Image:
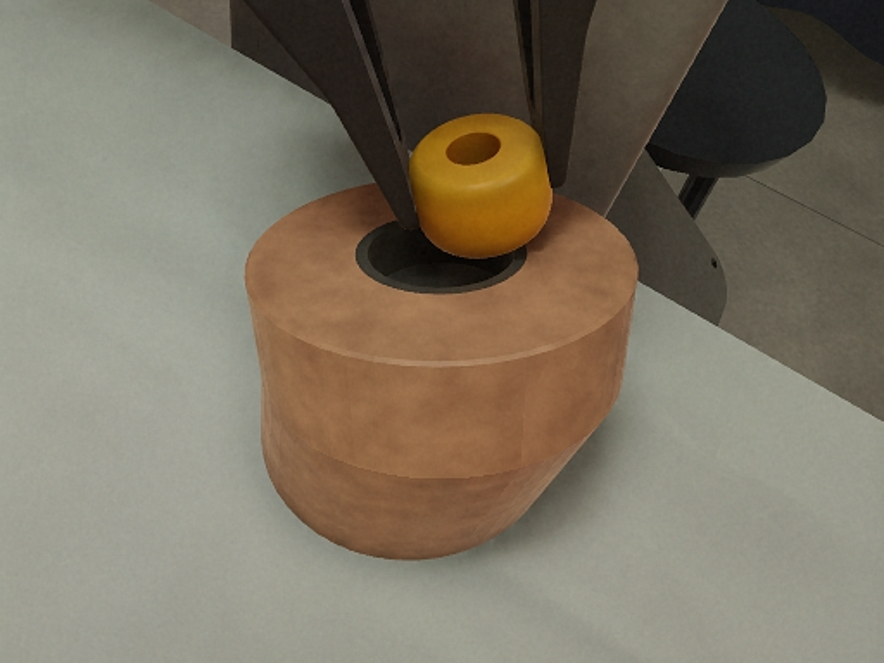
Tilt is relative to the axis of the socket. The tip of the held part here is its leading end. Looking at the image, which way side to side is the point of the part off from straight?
Right

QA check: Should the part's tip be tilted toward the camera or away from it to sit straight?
The tip should be tilted 14° toward the camera.

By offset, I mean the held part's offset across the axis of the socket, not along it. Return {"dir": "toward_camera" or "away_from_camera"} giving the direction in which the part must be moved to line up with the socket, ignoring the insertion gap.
{"dir": "toward_camera"}

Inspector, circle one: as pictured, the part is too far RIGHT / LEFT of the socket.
Right
